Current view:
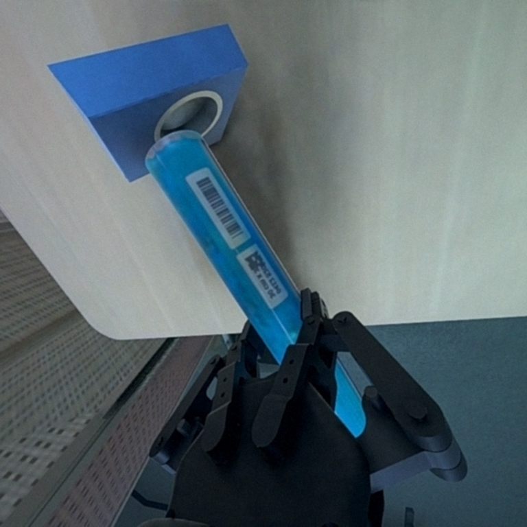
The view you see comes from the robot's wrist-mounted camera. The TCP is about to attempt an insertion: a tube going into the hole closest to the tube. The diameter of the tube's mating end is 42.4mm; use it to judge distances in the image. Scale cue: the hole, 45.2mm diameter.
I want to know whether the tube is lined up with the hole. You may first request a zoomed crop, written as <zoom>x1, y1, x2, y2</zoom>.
<zoom>20, 40, 300, 320</zoom>
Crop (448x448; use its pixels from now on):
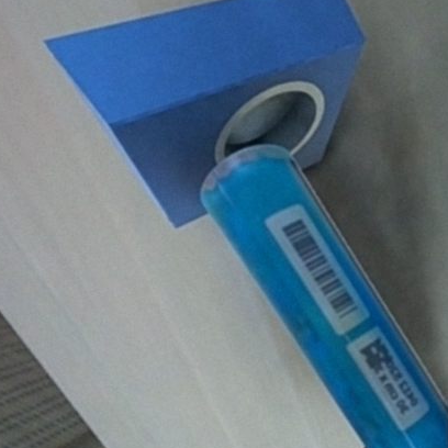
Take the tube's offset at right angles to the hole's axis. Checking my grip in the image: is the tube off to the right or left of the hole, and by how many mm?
Left, 19.1 mm
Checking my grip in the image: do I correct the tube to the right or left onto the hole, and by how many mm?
Right, 19.1 mm
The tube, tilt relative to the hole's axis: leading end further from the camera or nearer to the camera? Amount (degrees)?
Further, 5°
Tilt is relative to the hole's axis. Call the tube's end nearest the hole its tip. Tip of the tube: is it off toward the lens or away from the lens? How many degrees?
Away from the lens, 5°
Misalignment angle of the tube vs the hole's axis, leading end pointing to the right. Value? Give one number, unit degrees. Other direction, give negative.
1
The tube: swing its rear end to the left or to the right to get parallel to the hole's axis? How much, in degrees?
Right, 1°
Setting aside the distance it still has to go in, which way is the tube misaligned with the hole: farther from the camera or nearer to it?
Nearer
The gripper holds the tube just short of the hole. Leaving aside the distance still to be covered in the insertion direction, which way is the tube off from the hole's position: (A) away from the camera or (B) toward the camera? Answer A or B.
B
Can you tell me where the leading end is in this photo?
(248,180)
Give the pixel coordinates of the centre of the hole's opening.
(272,135)
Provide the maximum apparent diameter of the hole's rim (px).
107 px
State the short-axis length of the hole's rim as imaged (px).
58 px
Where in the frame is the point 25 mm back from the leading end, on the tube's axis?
(283,234)
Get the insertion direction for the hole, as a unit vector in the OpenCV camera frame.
[-0.53, -0.80, -0.27]
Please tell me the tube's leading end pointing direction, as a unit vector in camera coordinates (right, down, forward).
[-0.52, -0.83, -0.19]
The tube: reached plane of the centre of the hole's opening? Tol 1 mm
No
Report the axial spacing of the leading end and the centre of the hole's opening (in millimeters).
10.8 mm
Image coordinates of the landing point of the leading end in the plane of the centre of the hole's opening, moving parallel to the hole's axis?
(231,155)
